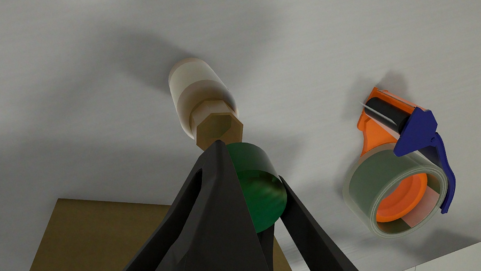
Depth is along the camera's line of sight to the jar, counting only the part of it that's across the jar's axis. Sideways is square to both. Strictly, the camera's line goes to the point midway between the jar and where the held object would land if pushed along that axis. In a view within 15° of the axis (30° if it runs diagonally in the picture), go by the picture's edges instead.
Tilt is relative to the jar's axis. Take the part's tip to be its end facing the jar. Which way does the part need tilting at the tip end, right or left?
Left
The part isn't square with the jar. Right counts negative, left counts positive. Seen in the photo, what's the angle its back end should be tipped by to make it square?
-5°
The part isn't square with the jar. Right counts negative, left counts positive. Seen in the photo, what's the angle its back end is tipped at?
5°
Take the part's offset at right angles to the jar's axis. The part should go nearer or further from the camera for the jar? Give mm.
Nearer, 5 mm.
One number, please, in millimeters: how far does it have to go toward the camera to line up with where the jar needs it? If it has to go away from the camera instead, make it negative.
+5 mm
